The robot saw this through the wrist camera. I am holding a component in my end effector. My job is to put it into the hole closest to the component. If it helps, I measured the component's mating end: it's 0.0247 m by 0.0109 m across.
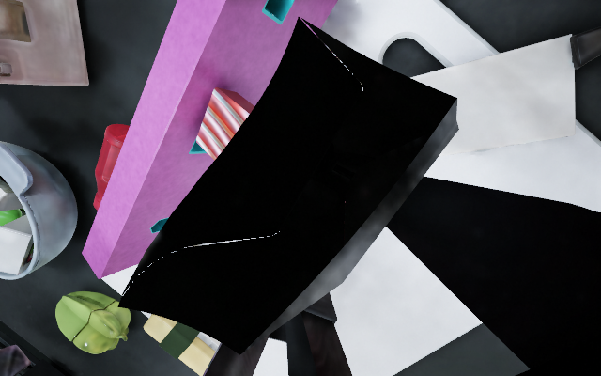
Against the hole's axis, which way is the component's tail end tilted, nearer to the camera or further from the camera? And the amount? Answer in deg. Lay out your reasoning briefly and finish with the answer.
If it were straight, the component would be seen about 53° from end-on
It's seen about 45° from end-on
Its tail end leans 53 - 45 = 8° nearer to the camera, so its leading end points further from the camera
Answer: 8 degrees nearer

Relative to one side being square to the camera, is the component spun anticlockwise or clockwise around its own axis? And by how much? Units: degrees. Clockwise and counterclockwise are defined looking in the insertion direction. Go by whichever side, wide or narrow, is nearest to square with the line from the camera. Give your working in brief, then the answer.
Across its leading end, its midline runs from (205, 142) to (225, 88)
Square to the camera, that would run from (195, 138) to (234, 94)
So it's rolled about 27° anticlockwise
Answer: 27 degrees anticlockwise

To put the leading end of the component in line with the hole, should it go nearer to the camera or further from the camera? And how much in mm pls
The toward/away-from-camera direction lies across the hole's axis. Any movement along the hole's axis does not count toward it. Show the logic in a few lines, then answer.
Leading end at (215, 116), hole at (212, 129)
Gap along the axis ≈ 2.5 mm
Pushed straight in, it lands at (211, 112)
Its miss has a component of 13.2 px nearer to the camera
Scale that way ≈ 1.48 px/mm
Offset = 13.2 / 1.48 = 8.9 mm
Answer: 8.9 mm further

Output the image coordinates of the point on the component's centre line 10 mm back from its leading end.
(229, 128)

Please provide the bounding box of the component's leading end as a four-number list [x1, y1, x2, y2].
[194, 85, 235, 142]

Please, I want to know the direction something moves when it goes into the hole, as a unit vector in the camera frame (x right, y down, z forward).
[-0.68, -0.69, 0.26]

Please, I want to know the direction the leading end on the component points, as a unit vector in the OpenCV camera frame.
[-0.69, -0.60, 0.40]

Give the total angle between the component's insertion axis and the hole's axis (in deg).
10
